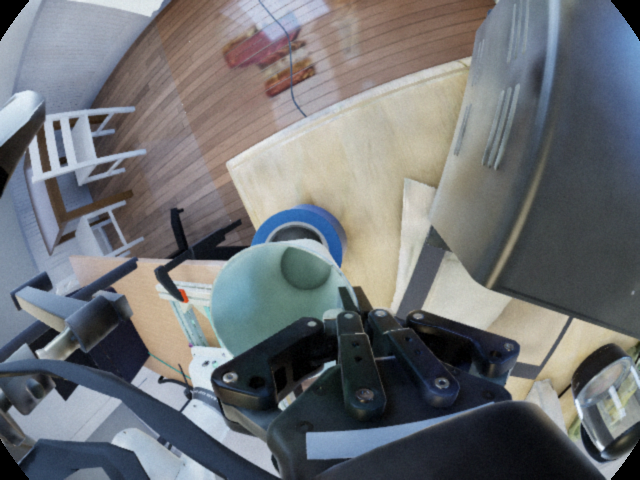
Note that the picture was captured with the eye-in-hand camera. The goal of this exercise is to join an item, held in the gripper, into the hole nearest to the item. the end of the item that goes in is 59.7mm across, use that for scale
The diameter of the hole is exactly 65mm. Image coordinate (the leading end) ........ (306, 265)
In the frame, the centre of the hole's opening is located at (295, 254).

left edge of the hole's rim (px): (265, 254)
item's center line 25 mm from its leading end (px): (303, 271)
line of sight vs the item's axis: 15.6°

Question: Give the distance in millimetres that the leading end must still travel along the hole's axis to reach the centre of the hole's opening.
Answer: Unclear from nearly end-on: roughly 1 to 30 mm. A look from the side would help.
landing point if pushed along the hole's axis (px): (306, 265)

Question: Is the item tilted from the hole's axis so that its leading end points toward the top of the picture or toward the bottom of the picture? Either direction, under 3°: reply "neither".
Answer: up

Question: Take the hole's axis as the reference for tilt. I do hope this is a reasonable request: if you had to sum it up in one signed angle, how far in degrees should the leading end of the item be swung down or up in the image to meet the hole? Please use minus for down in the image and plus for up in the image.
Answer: -13.8°

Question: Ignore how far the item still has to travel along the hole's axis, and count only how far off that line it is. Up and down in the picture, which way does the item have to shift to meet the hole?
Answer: Up

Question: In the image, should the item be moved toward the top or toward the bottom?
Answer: Top

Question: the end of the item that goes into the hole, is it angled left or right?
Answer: right
